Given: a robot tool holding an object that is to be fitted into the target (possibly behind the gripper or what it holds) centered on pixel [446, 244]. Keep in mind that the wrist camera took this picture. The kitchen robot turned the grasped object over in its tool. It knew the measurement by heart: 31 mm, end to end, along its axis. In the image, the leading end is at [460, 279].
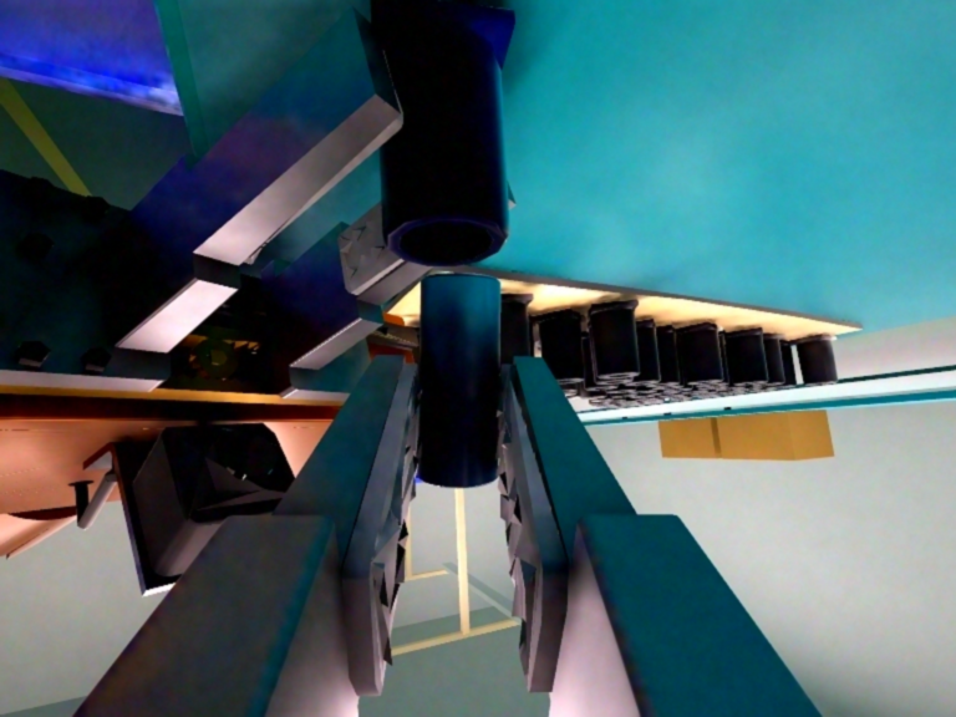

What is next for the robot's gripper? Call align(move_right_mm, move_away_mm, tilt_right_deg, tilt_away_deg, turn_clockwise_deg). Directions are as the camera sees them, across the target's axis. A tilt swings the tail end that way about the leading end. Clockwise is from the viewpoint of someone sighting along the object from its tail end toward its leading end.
align(-2.0, -3.3, 3, -10, 0)
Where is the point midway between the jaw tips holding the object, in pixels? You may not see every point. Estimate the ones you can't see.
[459, 404]
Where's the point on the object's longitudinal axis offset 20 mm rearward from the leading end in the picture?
[459, 407]
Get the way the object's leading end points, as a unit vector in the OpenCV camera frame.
[0.01, -1.00, 0.00]
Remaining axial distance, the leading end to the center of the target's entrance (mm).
4.5 mm
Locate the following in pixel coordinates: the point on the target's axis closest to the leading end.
[447, 272]
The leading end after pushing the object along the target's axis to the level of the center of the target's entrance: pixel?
[459, 252]
